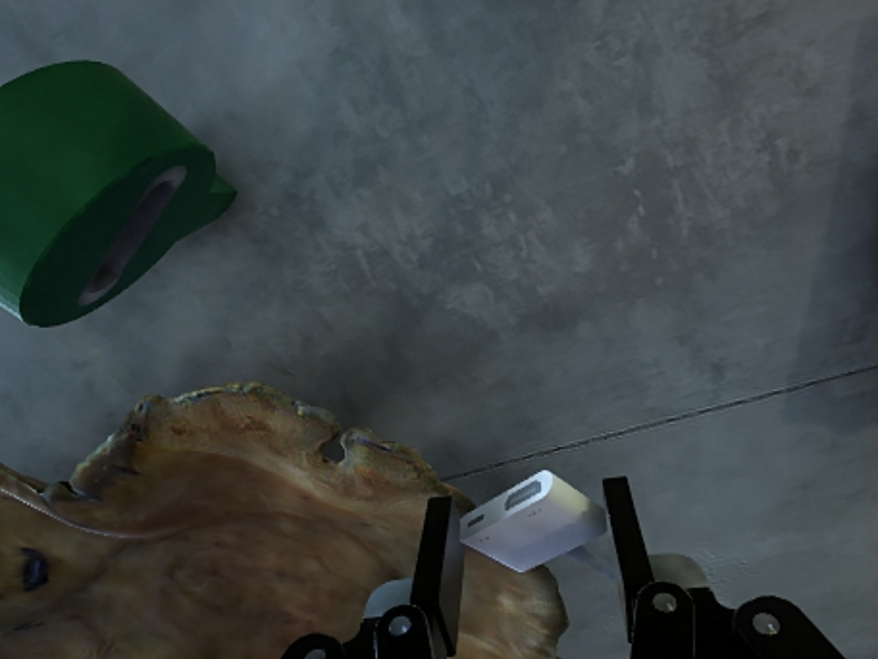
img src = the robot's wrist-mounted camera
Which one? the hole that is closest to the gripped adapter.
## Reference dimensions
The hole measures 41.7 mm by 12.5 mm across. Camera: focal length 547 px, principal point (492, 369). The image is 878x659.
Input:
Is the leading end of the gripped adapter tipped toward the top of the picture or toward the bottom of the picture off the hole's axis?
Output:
Down
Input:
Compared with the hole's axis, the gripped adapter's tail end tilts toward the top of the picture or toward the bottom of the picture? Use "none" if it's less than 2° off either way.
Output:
Up
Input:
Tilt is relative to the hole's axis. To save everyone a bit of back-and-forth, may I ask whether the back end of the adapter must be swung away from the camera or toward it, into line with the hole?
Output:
Toward
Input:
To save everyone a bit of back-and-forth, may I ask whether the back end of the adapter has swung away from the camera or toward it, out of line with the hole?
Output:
Away
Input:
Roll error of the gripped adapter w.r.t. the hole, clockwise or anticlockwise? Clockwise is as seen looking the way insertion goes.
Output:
Anticlockwise
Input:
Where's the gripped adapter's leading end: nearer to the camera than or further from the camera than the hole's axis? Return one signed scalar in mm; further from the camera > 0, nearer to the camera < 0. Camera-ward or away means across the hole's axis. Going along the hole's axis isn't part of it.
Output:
-27.9
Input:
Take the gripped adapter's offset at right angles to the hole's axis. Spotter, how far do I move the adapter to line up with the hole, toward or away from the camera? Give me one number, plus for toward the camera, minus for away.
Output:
-27.9 mm
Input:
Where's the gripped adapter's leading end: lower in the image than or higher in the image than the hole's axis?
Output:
Higher
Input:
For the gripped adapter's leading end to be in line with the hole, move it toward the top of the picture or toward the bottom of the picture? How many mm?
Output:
5.1 mm down
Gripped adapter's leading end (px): (500, 506)
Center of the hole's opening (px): (131, 238)
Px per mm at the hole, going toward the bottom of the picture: 3.8
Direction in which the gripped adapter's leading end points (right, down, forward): [-0.70, -0.53, -0.48]
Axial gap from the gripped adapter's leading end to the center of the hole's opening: 121.3 mm
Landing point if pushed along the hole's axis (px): (111, 196)
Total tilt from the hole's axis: 14°
